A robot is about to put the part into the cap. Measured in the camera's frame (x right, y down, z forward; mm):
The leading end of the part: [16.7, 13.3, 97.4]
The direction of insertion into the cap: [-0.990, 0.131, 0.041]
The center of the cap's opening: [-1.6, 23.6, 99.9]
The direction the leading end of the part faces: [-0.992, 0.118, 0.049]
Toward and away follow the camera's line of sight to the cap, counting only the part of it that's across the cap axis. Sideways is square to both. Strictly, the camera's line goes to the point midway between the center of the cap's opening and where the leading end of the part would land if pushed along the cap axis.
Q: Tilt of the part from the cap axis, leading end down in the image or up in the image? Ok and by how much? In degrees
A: Up, 1°
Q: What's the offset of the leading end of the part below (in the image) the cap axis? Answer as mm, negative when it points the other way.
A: -7
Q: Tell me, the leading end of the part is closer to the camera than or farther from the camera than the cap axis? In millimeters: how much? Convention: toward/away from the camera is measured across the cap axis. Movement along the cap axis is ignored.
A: Closer, 3 mm
